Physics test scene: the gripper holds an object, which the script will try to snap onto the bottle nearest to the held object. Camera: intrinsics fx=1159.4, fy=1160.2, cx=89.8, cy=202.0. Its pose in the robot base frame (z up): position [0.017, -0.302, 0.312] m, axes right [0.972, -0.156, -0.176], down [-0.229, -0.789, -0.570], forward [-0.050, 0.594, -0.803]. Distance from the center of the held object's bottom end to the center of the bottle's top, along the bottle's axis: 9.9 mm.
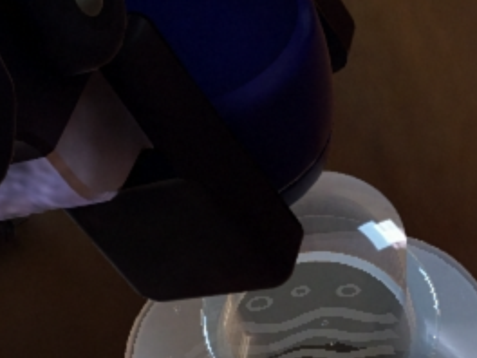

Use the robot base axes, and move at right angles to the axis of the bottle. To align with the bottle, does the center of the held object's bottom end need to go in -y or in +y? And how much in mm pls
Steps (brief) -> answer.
Move right ≈ 10.9 mm, along [0.98, -0.17, 0.00]
Move away from the camera ≈ -8.9 mm, along [0.17, 0.98, 0.00]
y: 10.9 × -0.17 + -8.9 × 0.98 = -10.6 mm
Answer: -y, 10.6 mm
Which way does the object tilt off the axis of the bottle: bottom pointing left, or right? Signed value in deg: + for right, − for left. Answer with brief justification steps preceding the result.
Bottom at (220, 149)
20 mm back along its center line: (188, 35)
If it were straight, that would be at (205, 42)
The difference has a component of 16.7 px left
At about 8.77 px/mm, that's 16.7 / 8.77 = 1.9 mm
Its tail end leans asin(1.9 / 20) = 5° that way, so its bottom points right
Answer: 5
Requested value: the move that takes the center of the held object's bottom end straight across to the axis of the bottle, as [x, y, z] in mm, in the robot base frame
[9.2, -10.6, 0.0]
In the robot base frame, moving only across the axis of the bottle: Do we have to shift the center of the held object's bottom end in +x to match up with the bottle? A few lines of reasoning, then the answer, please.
Move right ≈ 10.9 mm, along [0.98, -0.17, 0.00]
Move away from the camera ≈ -8.9 mm, along [0.17, 0.98, 0.00]
x: 10.9 × 0.98 + -8.9 × 0.17 = 9.2 mm
Answer: yes
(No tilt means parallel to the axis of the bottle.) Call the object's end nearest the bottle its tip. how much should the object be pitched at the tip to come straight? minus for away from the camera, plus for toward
-4°
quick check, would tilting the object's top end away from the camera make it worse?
yes
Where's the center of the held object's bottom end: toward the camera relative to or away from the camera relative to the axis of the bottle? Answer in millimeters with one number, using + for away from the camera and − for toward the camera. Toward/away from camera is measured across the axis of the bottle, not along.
8.9
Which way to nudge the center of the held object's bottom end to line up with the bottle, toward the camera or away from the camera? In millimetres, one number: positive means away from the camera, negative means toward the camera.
-8.9
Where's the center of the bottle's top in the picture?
(315, 242)
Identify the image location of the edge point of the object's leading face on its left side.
(112, 166)
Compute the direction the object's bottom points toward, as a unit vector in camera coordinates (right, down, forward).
[0.27, 0.62, 0.74]
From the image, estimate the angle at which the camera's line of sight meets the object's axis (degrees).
43 degrees
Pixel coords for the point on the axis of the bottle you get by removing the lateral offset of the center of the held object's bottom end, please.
(313, 198)
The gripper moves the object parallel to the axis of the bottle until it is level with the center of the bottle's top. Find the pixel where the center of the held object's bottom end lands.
(227, 193)
